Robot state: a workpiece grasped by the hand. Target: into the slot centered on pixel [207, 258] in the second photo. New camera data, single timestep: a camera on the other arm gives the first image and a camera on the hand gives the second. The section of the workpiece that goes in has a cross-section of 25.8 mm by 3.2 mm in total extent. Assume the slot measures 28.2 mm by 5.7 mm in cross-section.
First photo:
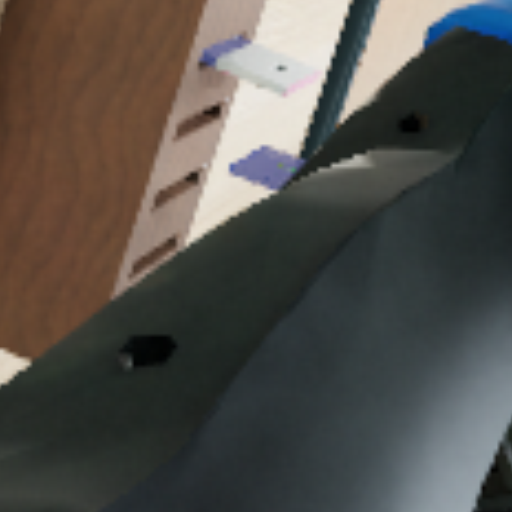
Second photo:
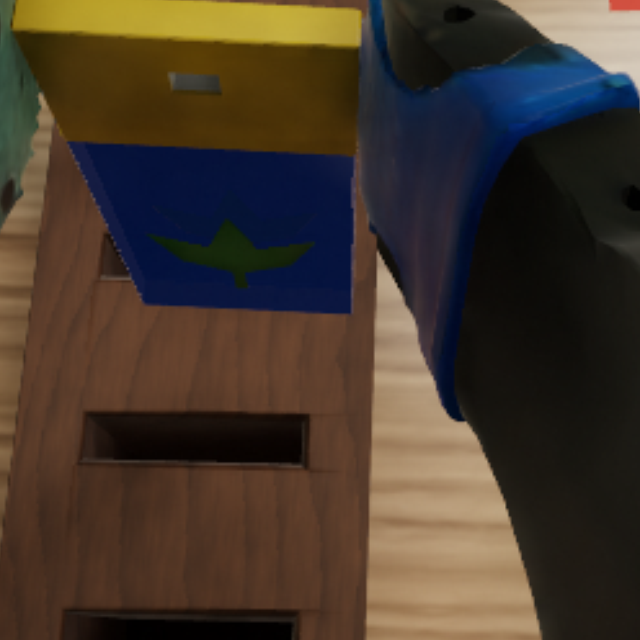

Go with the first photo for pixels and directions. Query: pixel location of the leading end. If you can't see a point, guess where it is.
(245, 158)

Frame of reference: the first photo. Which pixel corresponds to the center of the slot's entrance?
(199, 121)

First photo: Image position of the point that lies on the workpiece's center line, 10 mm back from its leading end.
(276, 169)

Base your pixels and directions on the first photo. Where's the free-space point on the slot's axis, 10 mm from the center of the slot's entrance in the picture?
(230, 134)

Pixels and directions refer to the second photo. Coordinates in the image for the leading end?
(248, 297)

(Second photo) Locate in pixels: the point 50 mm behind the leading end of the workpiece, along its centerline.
(215, 147)

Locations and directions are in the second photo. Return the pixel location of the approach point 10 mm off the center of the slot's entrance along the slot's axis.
(199, 238)

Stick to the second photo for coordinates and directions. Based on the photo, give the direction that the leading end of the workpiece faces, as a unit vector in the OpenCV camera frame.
[-0.04, 0.42, 0.90]

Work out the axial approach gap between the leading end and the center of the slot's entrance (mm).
14.6 mm

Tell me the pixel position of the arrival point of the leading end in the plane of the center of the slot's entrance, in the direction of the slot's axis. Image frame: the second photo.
(256, 322)

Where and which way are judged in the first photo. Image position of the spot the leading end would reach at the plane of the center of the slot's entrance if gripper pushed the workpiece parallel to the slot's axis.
(202, 140)

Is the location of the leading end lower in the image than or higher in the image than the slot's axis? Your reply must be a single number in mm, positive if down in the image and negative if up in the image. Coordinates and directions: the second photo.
+8.7

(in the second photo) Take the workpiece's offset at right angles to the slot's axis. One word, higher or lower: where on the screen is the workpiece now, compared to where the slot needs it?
lower

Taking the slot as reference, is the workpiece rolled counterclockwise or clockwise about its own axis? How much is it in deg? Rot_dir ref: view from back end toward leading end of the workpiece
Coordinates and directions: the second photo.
clockwise, 1°

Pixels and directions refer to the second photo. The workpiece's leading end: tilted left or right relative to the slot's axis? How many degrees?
left, 1°

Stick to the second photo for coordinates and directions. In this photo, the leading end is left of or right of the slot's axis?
right

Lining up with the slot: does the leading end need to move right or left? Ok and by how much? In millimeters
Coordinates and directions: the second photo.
left, 7.0 mm

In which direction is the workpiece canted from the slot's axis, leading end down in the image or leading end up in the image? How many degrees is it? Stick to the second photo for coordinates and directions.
down, 3°

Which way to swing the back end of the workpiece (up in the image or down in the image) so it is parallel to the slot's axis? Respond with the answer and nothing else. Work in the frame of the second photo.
down

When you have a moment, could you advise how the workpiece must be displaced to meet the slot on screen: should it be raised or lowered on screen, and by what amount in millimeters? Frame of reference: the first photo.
Raised, 5.0 mm

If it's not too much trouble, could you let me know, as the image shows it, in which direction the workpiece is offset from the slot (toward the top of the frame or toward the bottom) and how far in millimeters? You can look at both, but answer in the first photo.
Toward the bottom of the frame, 5.0 mm
